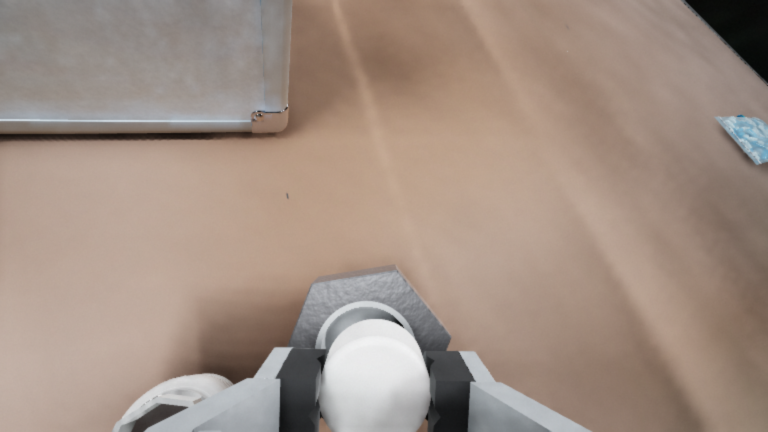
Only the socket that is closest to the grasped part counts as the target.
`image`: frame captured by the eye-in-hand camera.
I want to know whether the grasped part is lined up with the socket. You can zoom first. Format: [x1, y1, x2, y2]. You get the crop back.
[230, 202, 460, 432]
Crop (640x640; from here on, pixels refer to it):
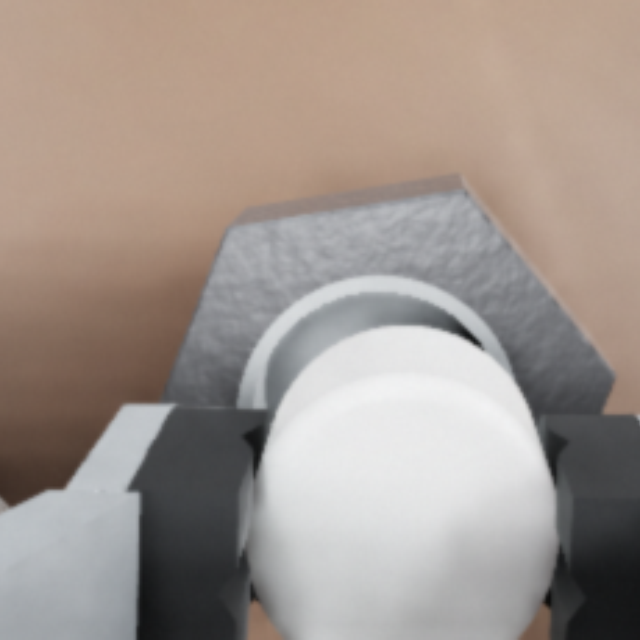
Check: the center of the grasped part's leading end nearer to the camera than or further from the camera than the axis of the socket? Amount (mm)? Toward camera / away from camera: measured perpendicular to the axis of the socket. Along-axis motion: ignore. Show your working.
Leading end at (403, 458), socket at (378, 417)
Gap along the axis ≈ 18.5 mm
Pushed straight in, it lands at (405, 386)
Its miss has a component of 32.2 px nearer to the camera
Scale that way ≈ 7.58 px/mm
Offset = 32.2 / 7.58 = 4.2 mm
Final answer: Nearer, 4.2 mm
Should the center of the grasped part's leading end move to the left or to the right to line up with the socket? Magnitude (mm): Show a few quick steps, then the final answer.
Leading end at (403, 458), socket at (378, 417)
Gap along the axis ≈ 18.5 mm
Pushed straight in, it lands at (405, 386)
Its miss has a component of 24.8 px to the right
Scale that way ≈ 7.55 px/mm
Offset = 24.8 / 7.55 = 3.3 mm
Final answer: Left, 3.3 mm
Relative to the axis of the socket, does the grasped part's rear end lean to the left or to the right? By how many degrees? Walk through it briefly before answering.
Leading end at (403, 458)
10 mm back along its center line: (403, 512)
If it were straight, that would be at (401, 511)
The difference has a component of 1.6 px to the right
At about 10.28 px/mm, that's 1.6 / 10.28 = 0.2 mm
Its rear end leans asin(0.2 / 10) = 1° that way, so its leading end points to the left
Final answer: Right, 1°
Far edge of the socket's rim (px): (370, 543)
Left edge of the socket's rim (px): (252, 410)
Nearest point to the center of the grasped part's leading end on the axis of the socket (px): (370, 495)
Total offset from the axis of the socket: 5.4 mm
